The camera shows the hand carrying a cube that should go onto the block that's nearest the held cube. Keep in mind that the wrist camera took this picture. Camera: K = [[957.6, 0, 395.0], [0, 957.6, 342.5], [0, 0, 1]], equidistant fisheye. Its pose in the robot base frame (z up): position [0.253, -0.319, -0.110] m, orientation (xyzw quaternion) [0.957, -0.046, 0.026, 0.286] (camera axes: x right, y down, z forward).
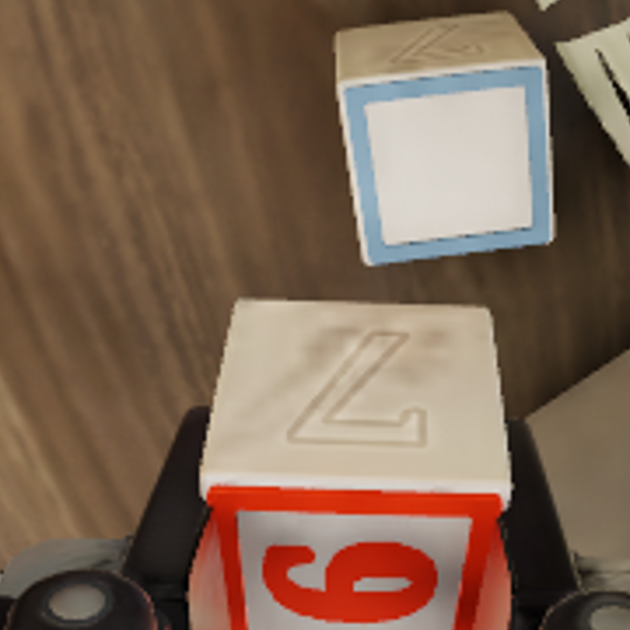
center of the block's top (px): x=452, y=169
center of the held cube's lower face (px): x=358, y=395
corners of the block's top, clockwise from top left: x=342, y=88, x=544, y=64, x=552, y=243, x=368, y=267
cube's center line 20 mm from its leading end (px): x=354, y=513
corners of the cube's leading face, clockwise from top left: x=232, y=295, x=490, y=303, x=466, y=479, x=247, y=472
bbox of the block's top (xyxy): [342, 64, 552, 267]
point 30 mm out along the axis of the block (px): x=485, y=267
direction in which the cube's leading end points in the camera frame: [-0.01, -0.62, 0.78]
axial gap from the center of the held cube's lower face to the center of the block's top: 29.6 mm
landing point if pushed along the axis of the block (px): x=350, y=281
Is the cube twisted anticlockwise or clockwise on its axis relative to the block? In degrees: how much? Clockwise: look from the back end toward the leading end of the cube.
9 degrees clockwise
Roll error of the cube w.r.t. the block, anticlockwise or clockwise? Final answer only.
clockwise
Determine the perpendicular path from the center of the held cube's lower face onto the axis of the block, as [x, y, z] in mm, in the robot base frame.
[16.6, 16.9, 0.0]
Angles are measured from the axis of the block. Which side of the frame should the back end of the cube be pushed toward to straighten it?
Right
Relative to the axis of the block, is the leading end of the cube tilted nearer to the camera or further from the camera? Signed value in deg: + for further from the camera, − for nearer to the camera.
-5
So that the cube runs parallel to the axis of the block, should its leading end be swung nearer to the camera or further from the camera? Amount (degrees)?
5 degrees further
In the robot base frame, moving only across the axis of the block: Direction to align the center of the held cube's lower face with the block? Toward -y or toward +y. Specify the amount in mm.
16.9 mm +y
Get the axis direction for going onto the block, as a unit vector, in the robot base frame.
[0.00, 0.00, -1.00]
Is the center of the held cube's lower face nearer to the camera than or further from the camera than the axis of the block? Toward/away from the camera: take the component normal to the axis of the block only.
further
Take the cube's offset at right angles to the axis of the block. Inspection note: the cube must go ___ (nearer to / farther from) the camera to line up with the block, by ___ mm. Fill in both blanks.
Nearer to, 15.4 mm
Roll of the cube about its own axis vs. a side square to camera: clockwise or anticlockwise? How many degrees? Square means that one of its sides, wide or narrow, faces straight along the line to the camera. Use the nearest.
0 degrees
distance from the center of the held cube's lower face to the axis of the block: 23.7 mm
